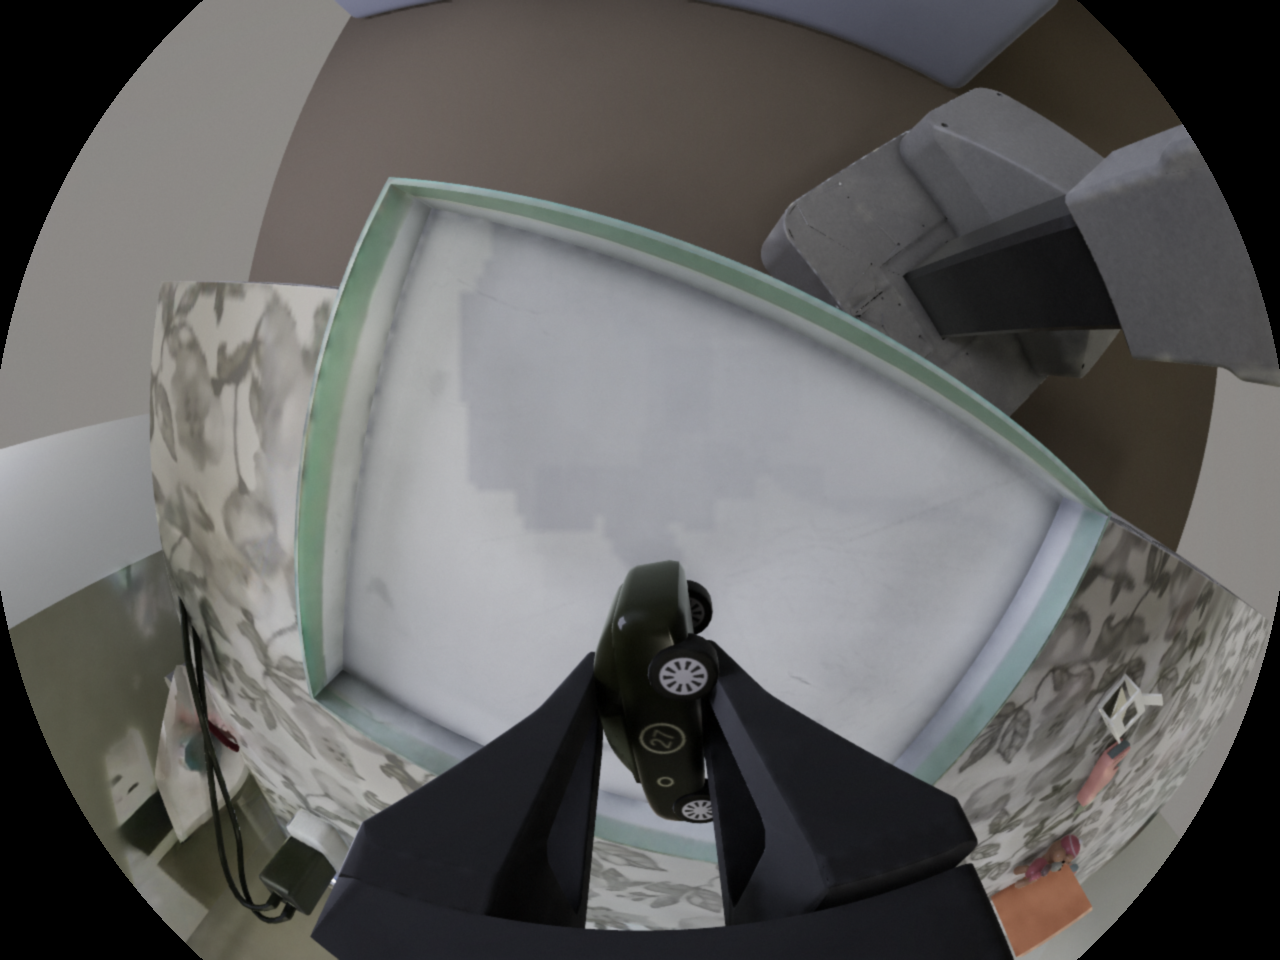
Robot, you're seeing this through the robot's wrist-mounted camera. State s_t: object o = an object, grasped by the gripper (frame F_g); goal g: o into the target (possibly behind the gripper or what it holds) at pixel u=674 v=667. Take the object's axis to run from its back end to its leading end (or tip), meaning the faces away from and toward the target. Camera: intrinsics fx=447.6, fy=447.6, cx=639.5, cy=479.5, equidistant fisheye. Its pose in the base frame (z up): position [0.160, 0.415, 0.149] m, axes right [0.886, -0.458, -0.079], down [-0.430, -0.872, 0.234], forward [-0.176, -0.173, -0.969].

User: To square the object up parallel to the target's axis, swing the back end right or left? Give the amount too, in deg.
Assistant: right, 0.8 deg
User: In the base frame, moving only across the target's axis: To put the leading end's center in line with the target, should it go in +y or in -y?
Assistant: -y
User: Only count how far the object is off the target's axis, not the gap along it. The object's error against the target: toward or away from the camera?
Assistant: Toward
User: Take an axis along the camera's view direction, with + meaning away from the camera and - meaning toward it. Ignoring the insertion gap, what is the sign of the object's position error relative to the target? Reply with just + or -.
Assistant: -
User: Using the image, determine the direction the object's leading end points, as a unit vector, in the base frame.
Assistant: [0.00, -0.02, -1.00]
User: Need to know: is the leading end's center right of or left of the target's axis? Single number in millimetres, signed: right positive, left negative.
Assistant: 2.4
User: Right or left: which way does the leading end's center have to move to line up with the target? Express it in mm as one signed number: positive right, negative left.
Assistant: -2.4
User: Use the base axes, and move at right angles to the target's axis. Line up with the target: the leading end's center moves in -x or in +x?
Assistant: -x
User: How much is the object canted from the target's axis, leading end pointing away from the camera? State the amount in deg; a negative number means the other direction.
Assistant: 1.2
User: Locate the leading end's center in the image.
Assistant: [682, 672]
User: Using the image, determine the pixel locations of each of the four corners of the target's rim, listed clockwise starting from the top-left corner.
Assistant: [380, 178], [1109, 507], [831, 871], [305, 697]
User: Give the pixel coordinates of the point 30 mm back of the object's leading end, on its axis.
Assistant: [680, 750]
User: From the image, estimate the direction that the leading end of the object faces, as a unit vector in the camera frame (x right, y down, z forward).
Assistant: [0.09, -0.21, 0.97]
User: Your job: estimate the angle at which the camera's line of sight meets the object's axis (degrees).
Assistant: 36.9 deg
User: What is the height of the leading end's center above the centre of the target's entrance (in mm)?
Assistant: 20.0 mm
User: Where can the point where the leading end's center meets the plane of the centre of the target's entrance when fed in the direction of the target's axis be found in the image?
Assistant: [682, 633]
